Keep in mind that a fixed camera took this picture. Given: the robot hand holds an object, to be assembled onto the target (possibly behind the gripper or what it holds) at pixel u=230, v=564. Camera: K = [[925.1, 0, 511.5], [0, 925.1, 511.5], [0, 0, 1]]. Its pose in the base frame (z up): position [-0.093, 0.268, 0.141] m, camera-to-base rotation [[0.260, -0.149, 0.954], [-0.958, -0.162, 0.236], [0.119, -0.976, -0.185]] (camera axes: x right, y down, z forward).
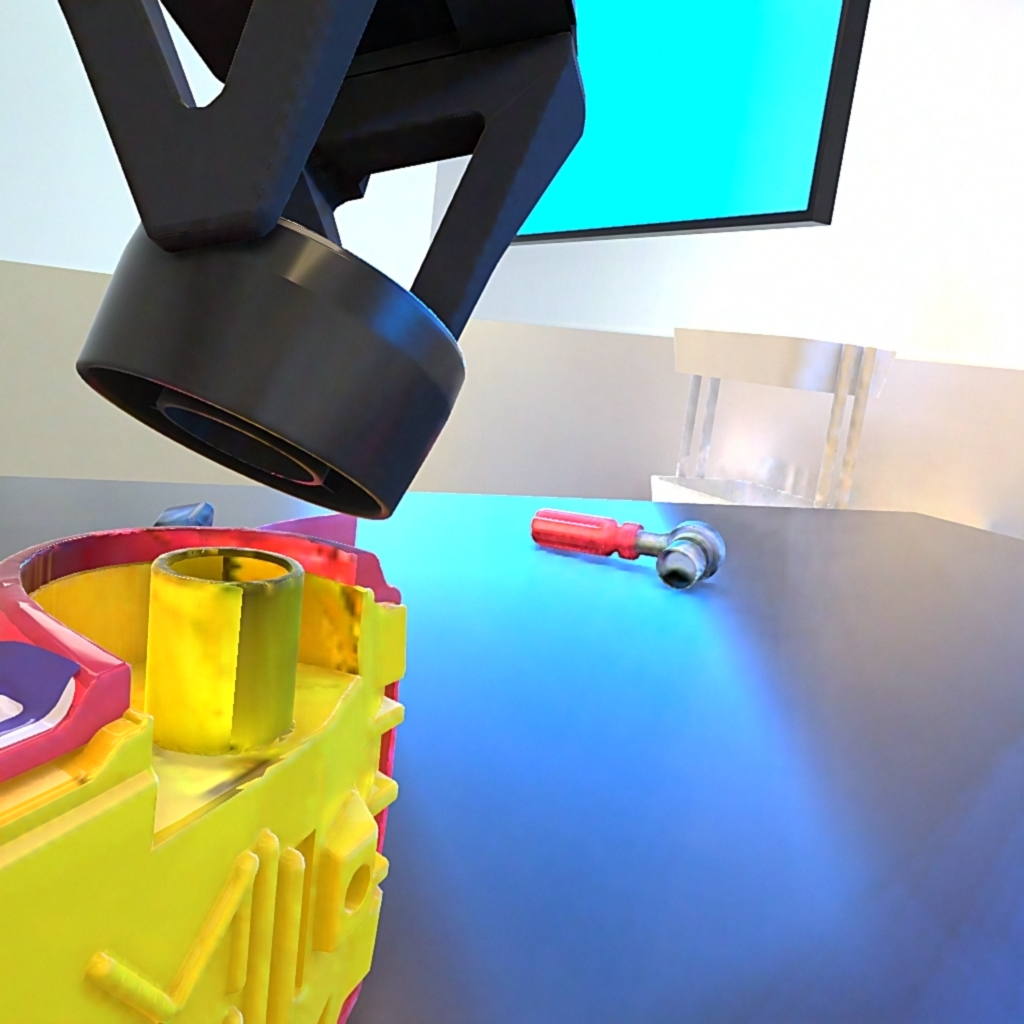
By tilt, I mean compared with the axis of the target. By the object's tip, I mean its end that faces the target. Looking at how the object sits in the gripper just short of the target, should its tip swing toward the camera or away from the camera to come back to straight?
Its tip should swing 18° away from the camera.
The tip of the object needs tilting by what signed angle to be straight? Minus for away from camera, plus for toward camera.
-18°
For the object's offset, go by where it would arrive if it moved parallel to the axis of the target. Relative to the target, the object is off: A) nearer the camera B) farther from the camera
A
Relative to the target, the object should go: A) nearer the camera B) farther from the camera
B
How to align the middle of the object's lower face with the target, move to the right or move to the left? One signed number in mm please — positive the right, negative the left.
-0.2
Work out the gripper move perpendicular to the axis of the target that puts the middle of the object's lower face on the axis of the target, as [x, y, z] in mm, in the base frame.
[0.6, 0.6, 0.0]
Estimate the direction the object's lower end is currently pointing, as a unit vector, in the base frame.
[-0.44, 0.17, -0.88]
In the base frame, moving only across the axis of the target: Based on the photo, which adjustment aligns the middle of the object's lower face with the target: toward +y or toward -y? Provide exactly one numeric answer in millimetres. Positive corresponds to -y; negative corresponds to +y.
-0.6
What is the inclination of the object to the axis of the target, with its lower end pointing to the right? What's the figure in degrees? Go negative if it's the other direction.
-22
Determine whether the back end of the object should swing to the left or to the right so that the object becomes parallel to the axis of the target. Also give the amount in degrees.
Left, 22 deg
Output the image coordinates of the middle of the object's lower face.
[238, 449]
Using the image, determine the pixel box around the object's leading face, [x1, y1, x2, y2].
[73, 361, 390, 521]
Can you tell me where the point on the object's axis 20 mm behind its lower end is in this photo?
[303, 321]
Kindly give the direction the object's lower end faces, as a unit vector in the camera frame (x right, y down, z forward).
[-0.38, 0.90, -0.22]
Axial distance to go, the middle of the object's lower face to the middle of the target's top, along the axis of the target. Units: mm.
16.0 mm
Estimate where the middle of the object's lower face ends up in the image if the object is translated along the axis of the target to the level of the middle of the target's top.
[231, 565]
